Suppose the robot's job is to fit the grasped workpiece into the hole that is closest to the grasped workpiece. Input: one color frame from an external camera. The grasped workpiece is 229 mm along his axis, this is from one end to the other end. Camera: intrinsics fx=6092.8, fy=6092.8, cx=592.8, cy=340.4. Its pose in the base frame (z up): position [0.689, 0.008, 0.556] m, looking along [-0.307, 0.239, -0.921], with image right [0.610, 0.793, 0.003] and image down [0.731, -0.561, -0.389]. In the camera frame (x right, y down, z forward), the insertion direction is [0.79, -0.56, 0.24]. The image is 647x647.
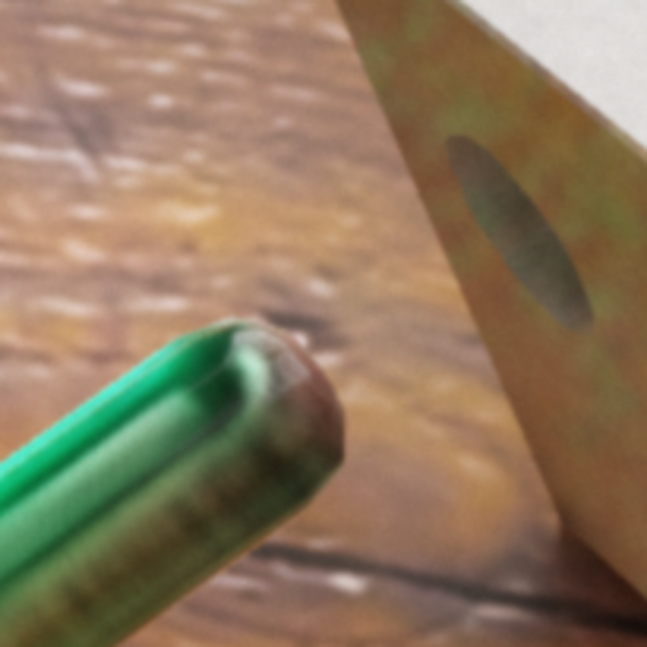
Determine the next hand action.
It's lined up and straight, so push it straight in.

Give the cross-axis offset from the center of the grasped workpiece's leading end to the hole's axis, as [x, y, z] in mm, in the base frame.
[0.6, 0.0, 0.3]

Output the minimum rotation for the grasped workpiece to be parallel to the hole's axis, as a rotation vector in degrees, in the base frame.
[1, 0, -1]

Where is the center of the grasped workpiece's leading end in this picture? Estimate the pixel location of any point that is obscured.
[314, 371]

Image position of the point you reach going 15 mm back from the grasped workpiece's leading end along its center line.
[176, 471]

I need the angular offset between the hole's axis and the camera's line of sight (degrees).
76

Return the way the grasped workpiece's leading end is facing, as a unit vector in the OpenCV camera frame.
[0.78, -0.57, 0.26]

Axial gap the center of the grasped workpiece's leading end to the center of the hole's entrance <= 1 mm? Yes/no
no

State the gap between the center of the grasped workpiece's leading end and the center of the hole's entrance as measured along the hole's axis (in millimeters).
22

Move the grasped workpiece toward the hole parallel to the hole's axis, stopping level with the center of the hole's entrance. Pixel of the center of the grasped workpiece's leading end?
[515, 231]

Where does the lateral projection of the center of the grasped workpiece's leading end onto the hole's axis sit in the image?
[319, 375]
